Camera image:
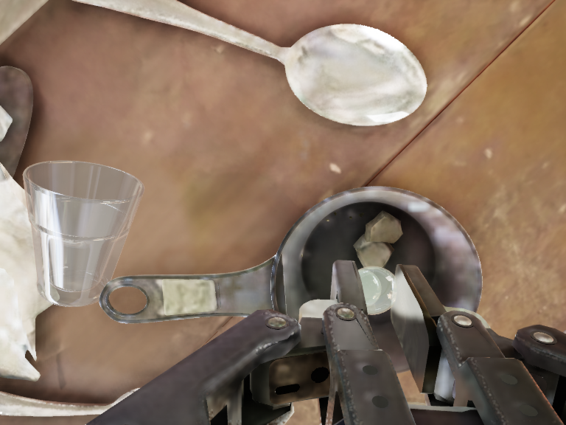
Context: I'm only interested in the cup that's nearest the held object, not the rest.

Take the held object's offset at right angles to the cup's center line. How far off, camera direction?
10.3 mm too close to the camera.
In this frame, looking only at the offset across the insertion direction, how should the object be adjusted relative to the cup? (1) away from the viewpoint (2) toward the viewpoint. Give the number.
1
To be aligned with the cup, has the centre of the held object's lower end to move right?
yes
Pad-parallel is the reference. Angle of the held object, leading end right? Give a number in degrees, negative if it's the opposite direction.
1
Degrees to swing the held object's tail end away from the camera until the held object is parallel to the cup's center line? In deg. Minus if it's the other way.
-19
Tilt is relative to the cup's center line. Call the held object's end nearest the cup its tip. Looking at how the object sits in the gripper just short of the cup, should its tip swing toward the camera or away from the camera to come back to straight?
Its tip should swing 19° away from the camera.
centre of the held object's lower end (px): [370, 285]
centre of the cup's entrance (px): [374, 286]
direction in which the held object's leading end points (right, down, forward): [0.04, -0.44, 0.90]
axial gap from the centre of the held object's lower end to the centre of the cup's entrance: 30.8 mm
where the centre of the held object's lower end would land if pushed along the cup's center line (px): [365, 264]
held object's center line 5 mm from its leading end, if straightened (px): [371, 289]
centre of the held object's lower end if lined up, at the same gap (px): [381, 311]
